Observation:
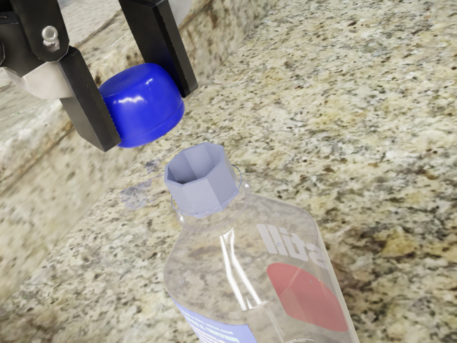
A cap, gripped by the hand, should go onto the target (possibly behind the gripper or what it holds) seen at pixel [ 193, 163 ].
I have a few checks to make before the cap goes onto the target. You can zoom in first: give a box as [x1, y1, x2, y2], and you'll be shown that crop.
[90, 50, 260, 220]
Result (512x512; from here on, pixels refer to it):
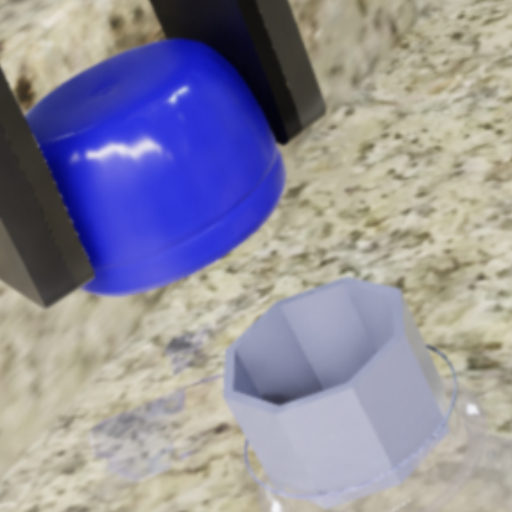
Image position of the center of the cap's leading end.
(180, 228)
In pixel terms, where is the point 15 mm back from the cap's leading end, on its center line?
(125, 128)
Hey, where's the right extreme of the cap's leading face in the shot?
(288, 172)
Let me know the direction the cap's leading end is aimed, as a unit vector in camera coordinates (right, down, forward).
[0.37, 0.78, 0.51]
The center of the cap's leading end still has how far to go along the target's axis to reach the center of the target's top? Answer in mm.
17 mm
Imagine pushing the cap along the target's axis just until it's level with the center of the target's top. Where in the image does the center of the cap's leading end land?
(233, 326)
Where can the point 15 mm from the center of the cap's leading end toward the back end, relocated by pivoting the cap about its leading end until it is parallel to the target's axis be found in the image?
(128, 130)
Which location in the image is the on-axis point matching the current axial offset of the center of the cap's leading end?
(260, 238)
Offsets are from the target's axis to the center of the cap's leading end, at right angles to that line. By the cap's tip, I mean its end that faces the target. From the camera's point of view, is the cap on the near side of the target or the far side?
The far side.
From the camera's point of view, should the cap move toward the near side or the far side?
Toward the near side.
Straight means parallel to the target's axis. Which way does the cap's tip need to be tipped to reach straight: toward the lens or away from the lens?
Away from the lens, by 4°.
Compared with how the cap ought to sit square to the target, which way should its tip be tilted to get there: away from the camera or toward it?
Away from the camera
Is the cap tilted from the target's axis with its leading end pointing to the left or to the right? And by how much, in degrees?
0°
